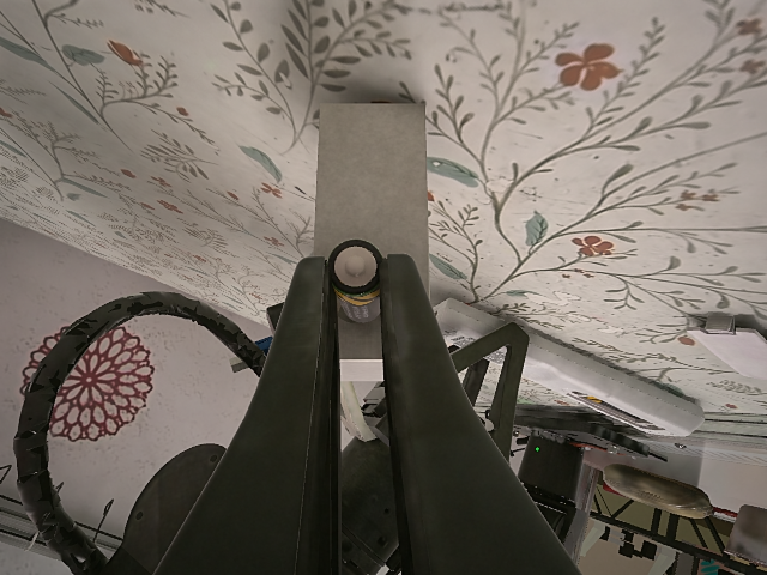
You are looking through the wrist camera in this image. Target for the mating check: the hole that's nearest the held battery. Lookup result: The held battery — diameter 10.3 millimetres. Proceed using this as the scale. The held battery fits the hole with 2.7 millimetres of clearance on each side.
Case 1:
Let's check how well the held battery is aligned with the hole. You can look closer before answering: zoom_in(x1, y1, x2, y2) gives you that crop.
zoom_in(300, 230, 440, 370)
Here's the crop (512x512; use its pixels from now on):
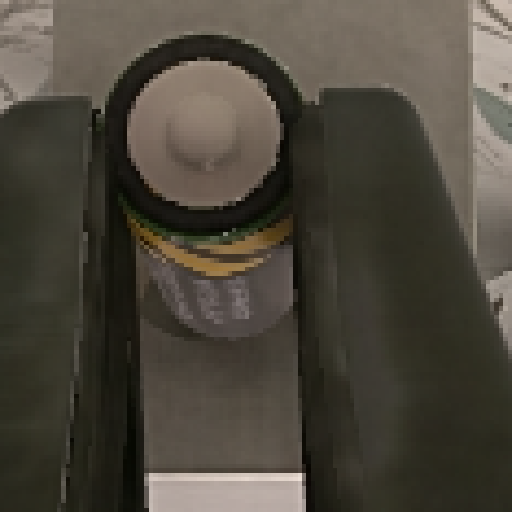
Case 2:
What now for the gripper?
Tilt the held battery's back end 7° away from the viewer, pivoting on its leading end. Shift the held battery 2.8 mm away from the viewer. Then push it straight in.
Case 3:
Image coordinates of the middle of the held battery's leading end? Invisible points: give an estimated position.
(230, 267)
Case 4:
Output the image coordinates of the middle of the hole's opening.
(213, 236)
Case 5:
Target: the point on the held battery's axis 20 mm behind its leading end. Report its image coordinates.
(220, 218)
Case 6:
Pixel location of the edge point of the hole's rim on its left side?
(105, 253)
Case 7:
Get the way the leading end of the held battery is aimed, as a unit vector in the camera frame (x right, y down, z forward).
[-0.01, 0.18, 0.98]
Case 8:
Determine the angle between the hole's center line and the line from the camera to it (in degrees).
17
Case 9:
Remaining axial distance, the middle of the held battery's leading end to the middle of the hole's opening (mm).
1.2 mm
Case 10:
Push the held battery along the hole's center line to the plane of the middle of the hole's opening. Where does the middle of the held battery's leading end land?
(231, 272)
